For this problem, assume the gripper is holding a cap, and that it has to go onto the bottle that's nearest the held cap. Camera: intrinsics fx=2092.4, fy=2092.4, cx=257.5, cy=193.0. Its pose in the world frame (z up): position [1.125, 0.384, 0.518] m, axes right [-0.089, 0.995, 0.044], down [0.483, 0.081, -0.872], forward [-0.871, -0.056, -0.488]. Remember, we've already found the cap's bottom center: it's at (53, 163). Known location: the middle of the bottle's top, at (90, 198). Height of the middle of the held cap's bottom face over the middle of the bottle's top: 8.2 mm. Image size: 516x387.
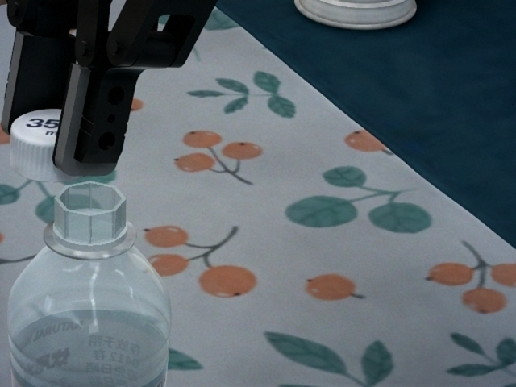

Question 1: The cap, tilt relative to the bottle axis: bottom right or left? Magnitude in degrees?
0°
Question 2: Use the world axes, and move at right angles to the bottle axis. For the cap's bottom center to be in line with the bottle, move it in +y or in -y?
+y
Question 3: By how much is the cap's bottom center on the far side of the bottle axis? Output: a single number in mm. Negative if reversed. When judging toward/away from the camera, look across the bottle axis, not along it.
+10
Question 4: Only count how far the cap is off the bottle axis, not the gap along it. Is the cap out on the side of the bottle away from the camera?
Yes
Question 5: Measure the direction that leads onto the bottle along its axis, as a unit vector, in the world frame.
[0.00, 0.00, -1.00]
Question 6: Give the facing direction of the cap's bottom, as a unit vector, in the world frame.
[0.04, 0.00, -1.00]
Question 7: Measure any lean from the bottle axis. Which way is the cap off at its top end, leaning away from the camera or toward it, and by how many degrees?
Away from the camera, 2°
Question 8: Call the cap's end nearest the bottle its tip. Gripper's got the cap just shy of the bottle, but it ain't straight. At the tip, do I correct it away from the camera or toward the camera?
Away
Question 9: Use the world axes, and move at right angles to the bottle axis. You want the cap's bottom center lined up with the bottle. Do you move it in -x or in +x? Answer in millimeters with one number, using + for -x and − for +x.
-8
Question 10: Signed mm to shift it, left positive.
-13 mm
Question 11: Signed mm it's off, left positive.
13 mm
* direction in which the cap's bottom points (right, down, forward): [-0.04, 0.89, 0.45]
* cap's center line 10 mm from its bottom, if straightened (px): (53, 138)
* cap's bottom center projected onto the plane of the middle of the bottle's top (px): (53, 184)
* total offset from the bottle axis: 16 mm
